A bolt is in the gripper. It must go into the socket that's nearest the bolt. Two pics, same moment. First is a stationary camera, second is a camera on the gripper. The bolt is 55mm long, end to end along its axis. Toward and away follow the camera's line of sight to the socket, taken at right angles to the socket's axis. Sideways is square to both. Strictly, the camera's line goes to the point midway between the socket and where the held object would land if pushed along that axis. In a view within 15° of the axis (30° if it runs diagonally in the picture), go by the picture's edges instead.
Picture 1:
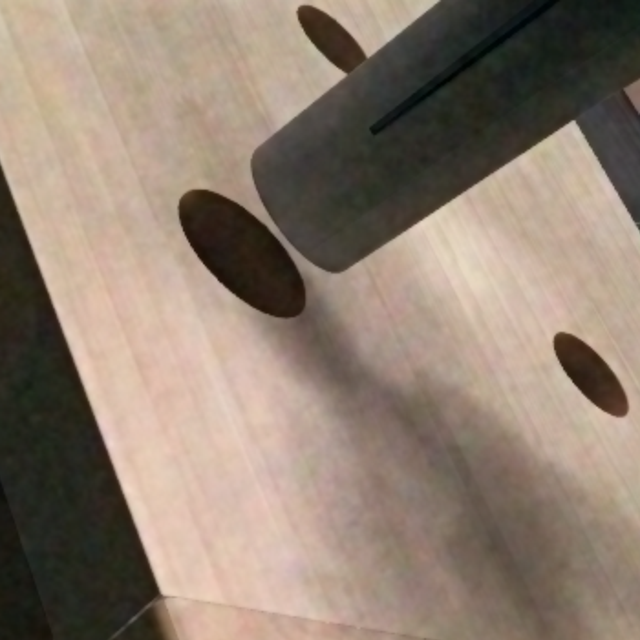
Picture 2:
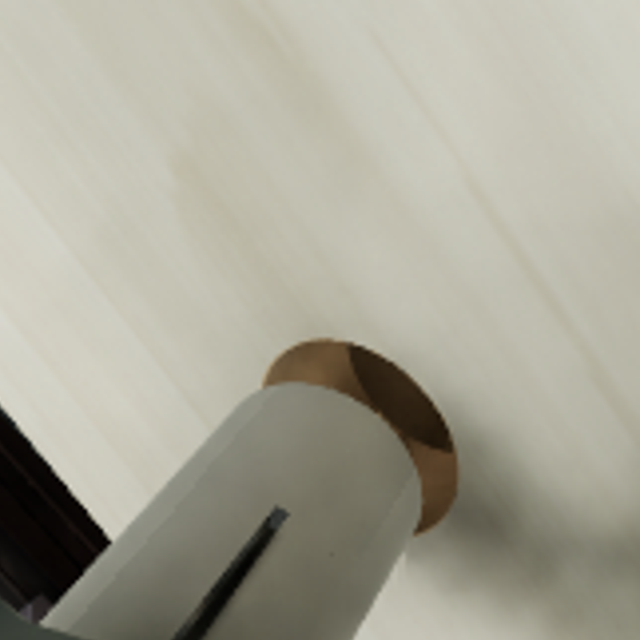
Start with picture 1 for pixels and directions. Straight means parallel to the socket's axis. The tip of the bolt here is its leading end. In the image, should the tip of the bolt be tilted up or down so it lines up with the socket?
down
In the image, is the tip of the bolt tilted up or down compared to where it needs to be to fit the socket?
up
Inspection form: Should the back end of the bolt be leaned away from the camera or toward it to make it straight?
The back end should be leaned 2° toward the camera.
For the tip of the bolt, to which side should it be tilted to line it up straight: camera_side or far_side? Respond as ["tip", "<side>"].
["tip", "far_side"]
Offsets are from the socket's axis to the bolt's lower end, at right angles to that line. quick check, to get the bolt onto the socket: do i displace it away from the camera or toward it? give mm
toward the camera, 2 mm
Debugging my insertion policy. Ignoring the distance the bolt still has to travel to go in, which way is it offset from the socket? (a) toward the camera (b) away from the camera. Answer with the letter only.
b
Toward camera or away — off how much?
2 mm away from the camera.
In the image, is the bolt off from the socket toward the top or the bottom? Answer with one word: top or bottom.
bottom
